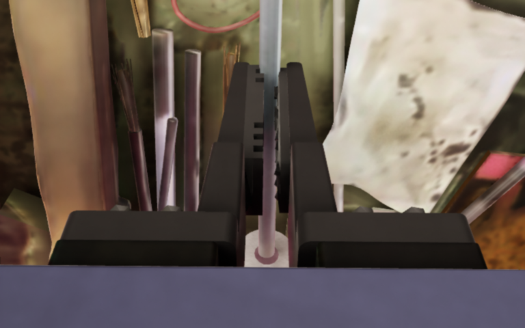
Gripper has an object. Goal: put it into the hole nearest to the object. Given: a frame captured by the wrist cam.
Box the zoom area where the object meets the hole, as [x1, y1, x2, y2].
[210, 190, 320, 300]
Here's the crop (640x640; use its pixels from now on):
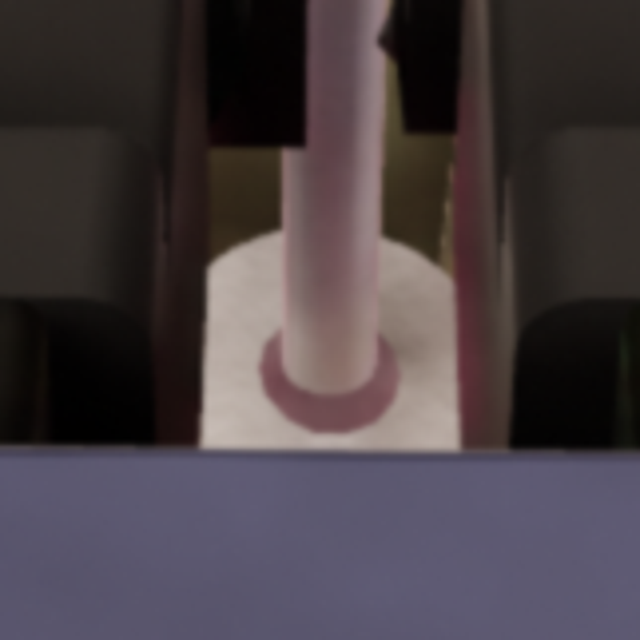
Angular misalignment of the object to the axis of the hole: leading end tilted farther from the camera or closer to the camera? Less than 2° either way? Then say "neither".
closer
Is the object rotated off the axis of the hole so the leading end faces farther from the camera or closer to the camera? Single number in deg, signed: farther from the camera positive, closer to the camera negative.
-18
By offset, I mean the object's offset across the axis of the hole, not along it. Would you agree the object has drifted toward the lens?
Yes
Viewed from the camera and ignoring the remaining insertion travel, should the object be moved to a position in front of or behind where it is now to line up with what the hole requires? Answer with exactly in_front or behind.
behind
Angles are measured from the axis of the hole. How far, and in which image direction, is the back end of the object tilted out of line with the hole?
7° to the left
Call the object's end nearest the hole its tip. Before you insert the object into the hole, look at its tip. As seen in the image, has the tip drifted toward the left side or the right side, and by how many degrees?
The right side, 7 degrees
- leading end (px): (328, 363)
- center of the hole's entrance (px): (329, 372)
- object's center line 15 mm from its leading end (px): (331, 129)
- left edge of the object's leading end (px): (282, 360)
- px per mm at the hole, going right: 19.3
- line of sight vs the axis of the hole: 30°
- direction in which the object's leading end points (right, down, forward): [0.00, 0.84, 0.54]
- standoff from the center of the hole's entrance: 2.5 mm
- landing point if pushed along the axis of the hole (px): (324, 388)
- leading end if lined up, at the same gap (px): (333, 348)
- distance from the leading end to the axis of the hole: 1.0 mm
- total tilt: 20°
